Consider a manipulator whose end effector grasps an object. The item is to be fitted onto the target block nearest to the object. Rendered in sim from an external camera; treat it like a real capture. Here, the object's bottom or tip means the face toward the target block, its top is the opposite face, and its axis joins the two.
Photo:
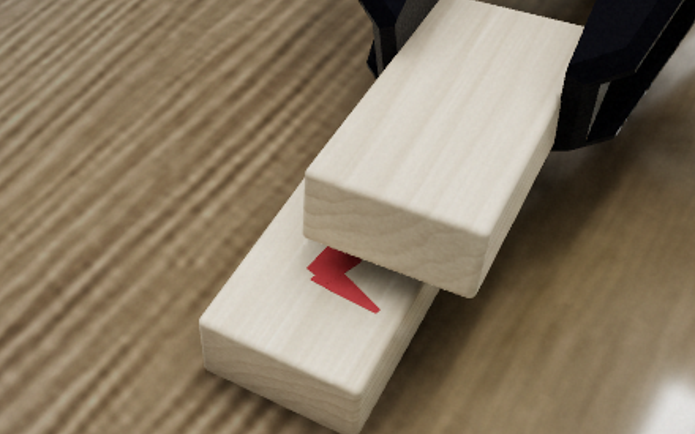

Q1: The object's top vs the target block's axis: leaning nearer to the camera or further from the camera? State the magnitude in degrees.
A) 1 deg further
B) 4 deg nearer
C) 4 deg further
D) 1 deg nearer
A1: C

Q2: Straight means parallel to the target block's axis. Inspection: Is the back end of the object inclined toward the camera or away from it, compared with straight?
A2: The back end is inclined 4° away from the camera.

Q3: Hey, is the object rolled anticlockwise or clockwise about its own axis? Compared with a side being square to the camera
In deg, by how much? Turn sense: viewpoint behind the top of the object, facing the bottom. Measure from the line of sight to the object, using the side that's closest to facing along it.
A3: clockwise, 14 deg

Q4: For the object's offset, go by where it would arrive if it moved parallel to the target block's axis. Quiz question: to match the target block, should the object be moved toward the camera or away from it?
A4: Toward it

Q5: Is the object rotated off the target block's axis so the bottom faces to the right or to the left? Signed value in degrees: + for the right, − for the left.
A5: -1

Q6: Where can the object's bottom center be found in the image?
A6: [450, 161]

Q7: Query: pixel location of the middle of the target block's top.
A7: [357, 227]

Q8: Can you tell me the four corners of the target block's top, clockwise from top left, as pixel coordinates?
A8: [356, 102], [501, 147], [360, 394], [193, 319]

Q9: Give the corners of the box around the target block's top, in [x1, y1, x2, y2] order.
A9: [193, 102, 501, 394]

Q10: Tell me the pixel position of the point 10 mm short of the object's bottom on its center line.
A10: [459, 113]

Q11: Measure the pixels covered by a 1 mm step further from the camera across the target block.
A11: 4.5

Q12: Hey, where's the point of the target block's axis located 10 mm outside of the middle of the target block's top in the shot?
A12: [360, 185]

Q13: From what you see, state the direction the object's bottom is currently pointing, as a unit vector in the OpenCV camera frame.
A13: [0.04, 0.73, 0.69]

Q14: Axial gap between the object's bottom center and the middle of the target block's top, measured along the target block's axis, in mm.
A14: 5 mm

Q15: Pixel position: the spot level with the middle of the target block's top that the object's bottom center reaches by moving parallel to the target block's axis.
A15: [447, 180]

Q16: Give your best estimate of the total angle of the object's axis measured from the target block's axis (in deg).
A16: 4 deg
